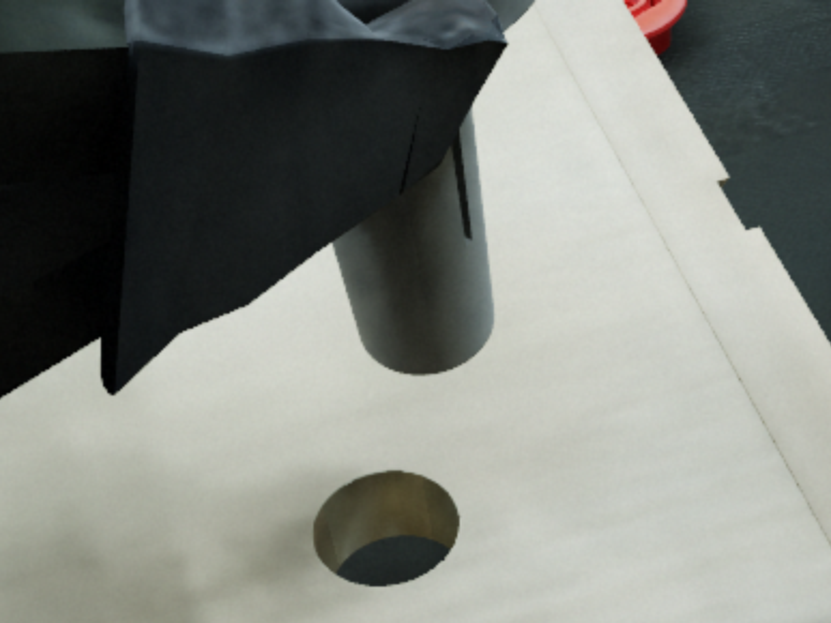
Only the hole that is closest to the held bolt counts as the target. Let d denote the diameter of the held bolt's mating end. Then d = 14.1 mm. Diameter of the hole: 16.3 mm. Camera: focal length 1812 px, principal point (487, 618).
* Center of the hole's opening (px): (385, 527)
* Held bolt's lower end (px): (426, 323)
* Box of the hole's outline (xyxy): [312, 471, 458, 585]
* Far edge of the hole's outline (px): (376, 472)
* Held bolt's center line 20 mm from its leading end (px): (398, 179)
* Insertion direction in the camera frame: [0.09, 0.59, 0.80]
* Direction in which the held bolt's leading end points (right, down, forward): [0.10, 0.51, 0.85]
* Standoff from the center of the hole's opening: 27 mm
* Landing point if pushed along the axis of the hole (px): (454, 496)

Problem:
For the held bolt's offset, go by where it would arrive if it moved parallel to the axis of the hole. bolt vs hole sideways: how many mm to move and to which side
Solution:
8 mm, left

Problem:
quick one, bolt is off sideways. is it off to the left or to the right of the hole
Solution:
to the right

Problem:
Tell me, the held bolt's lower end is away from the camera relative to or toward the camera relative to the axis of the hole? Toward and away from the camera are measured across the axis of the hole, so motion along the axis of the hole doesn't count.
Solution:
Away

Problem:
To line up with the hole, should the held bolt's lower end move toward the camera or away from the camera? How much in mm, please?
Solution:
3 mm toward

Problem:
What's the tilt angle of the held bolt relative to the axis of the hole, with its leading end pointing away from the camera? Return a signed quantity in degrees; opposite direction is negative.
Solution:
5.2

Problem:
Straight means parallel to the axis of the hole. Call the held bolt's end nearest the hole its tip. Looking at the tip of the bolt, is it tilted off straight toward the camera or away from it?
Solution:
Away
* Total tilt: 5.5°
